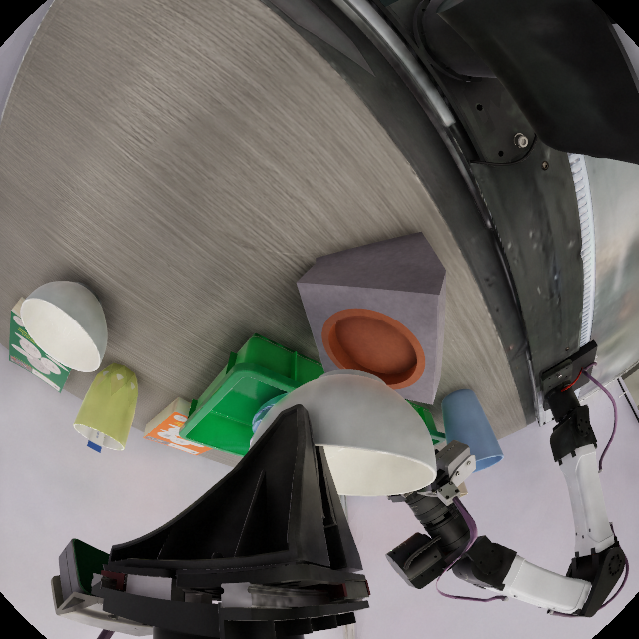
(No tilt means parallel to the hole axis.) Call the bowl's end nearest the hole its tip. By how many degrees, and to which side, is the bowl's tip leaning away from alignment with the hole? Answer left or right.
18 degrees, left
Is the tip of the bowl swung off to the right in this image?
No.
